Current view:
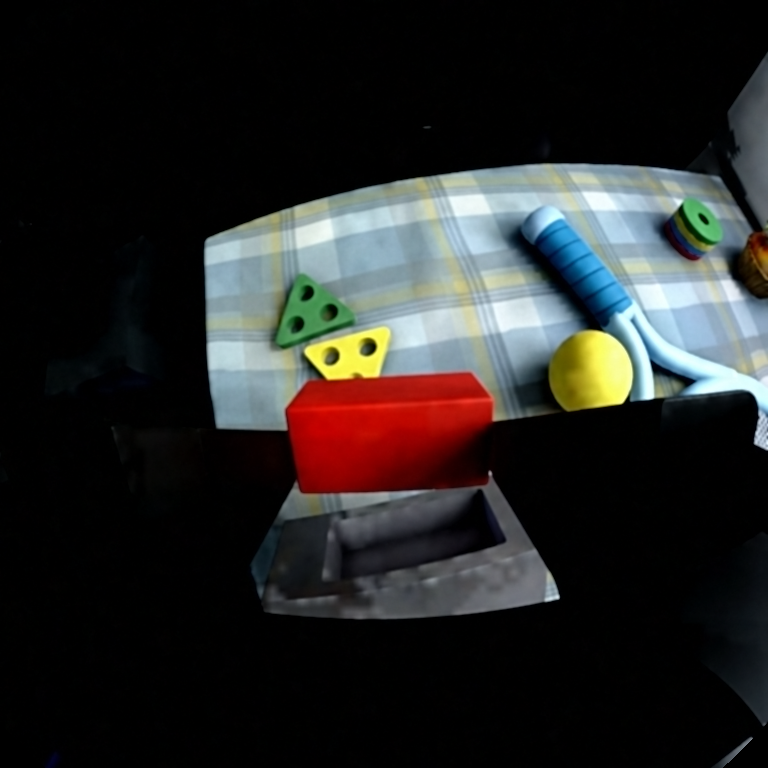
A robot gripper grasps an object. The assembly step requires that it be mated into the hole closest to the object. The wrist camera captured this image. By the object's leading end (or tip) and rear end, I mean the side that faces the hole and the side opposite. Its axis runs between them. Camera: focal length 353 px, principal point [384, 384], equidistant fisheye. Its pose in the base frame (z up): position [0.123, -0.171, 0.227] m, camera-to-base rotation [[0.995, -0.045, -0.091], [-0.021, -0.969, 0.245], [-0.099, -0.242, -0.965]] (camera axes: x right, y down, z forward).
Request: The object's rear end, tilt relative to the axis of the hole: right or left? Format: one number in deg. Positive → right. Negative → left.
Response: 10.3
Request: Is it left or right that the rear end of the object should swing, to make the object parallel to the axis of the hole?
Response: Left
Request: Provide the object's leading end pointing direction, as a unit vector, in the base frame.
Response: [-0.01, -0.85, -0.52]
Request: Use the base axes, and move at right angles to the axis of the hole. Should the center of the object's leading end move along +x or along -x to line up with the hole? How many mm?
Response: -x, 0.2 mm
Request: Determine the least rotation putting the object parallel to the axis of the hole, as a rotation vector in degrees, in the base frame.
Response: [1, -5, 9]
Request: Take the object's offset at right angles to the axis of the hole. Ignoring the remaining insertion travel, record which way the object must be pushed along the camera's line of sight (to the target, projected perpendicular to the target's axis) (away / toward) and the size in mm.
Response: Toward, 3.9 mm
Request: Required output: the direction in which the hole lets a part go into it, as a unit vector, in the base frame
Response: [0.17, -0.83, -0.53]
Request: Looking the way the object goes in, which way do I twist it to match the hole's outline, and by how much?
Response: Counterclockwise, 3.1°
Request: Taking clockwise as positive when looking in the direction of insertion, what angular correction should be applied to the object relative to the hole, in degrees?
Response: -3.1°
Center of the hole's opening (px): [409, 534]
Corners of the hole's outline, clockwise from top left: [329, 522], [481, 487], [507, 542], [321, 582]
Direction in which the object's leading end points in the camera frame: [0.06, 0.95, 0.29]
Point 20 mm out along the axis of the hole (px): [397, 492]
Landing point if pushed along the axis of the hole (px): [409, 527]
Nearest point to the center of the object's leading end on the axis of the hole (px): [392, 476]
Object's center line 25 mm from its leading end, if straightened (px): [375, 403]
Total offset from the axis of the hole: 4.1 mm
